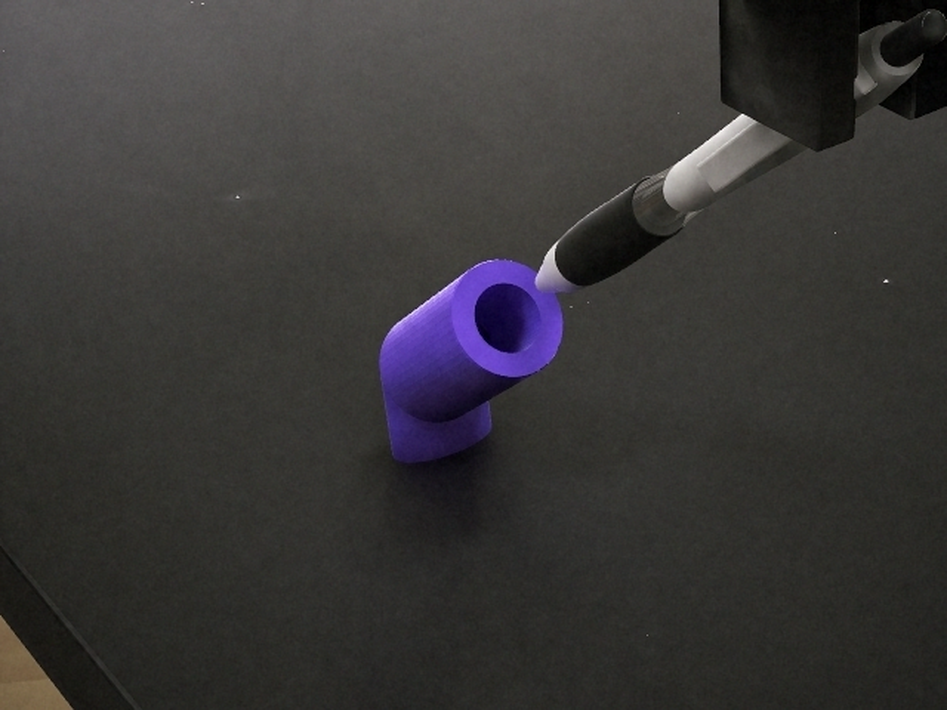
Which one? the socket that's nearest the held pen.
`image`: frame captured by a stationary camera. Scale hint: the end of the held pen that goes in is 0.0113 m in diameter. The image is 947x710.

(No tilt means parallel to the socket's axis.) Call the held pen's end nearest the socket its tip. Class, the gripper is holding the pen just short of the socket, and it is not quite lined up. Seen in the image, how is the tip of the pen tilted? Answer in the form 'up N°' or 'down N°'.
up 2.1°

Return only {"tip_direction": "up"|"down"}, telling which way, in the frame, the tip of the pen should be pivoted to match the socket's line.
{"tip_direction": "down"}

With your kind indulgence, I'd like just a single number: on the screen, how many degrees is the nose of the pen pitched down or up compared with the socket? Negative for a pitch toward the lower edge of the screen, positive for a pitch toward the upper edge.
+2.1°

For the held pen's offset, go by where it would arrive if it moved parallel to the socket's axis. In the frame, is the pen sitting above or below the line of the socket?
Above

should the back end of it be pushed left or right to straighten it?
right

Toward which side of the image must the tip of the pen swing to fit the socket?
Left

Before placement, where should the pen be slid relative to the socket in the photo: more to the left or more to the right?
It should be slid more to the left.

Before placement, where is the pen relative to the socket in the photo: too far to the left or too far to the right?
It's too far to the right.
